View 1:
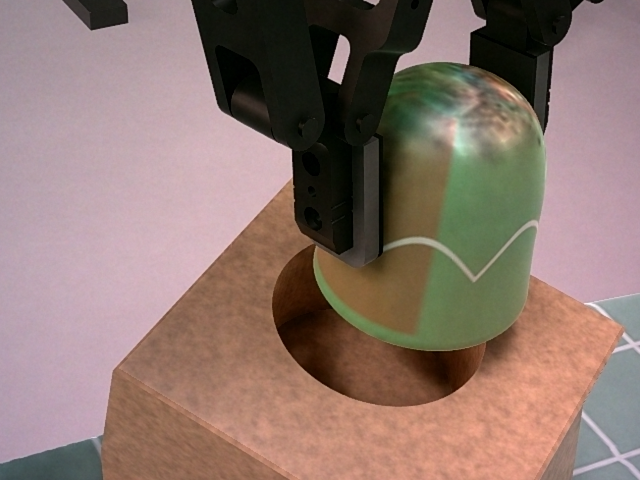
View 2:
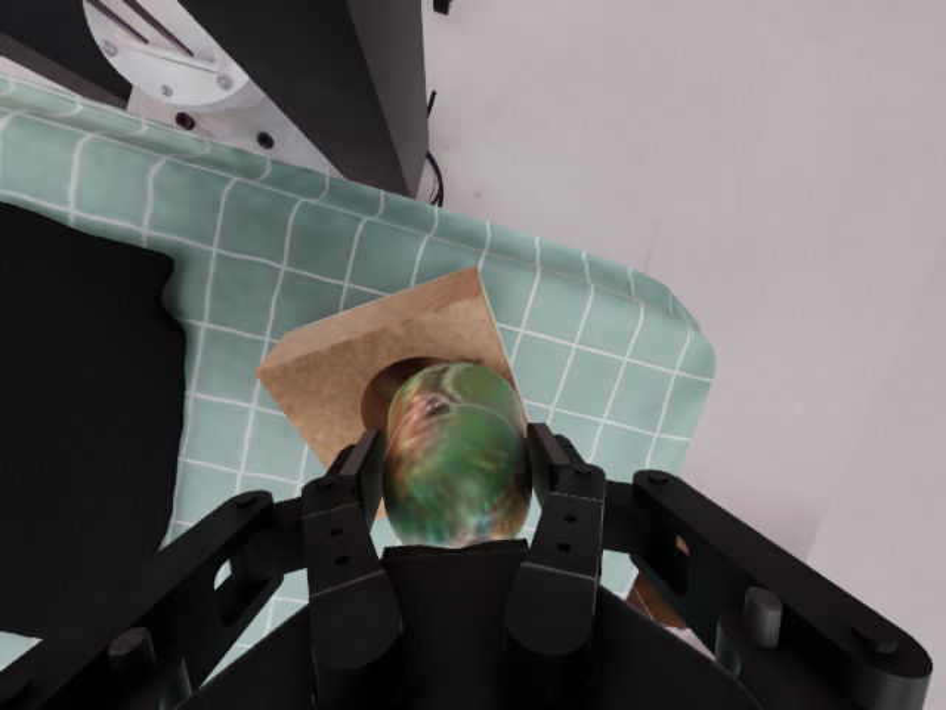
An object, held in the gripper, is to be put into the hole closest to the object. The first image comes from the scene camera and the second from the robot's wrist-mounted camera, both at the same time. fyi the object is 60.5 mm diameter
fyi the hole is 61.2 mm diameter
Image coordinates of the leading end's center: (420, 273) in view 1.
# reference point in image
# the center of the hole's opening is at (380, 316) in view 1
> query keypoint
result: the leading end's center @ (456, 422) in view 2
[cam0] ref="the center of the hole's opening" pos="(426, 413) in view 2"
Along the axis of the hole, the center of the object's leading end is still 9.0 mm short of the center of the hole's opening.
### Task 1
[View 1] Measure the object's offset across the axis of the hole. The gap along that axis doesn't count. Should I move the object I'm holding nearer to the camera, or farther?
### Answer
I should move it nearer.
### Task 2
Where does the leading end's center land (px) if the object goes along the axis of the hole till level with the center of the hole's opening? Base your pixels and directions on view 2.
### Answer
(455, 410)
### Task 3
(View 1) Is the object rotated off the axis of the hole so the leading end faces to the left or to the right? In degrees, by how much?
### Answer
7° right
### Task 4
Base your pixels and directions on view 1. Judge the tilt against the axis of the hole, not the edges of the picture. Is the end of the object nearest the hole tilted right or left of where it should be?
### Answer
right
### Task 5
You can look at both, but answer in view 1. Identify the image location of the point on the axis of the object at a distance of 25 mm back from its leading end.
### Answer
(434, 206)
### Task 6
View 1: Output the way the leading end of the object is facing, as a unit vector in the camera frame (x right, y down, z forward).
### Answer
[-0.10, 0.74, 0.67]
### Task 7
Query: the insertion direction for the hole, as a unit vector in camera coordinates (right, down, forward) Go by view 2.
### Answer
[-0.06, -0.49, 0.87]
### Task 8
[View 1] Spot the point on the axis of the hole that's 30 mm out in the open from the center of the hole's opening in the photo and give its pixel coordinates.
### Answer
(405, 245)
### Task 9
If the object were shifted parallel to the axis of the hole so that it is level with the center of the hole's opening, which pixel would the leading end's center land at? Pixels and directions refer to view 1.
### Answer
(412, 294)
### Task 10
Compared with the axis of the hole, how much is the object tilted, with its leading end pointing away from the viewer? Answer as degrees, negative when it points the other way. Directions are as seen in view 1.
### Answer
-4
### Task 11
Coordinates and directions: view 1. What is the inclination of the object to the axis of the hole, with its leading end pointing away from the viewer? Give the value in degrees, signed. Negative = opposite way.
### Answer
-4
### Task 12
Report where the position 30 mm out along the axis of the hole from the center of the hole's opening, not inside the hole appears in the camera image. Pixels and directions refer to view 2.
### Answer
(423, 458)
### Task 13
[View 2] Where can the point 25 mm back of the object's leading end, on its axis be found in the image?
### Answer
(456, 456)
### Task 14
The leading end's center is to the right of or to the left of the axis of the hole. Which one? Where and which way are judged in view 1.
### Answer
Right
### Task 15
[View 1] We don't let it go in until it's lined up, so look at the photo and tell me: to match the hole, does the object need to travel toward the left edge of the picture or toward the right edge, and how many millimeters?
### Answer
Toward the left edge, 6 mm
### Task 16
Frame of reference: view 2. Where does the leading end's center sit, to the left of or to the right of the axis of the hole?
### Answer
Right
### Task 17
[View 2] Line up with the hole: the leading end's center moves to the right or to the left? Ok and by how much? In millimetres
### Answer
14 mm left
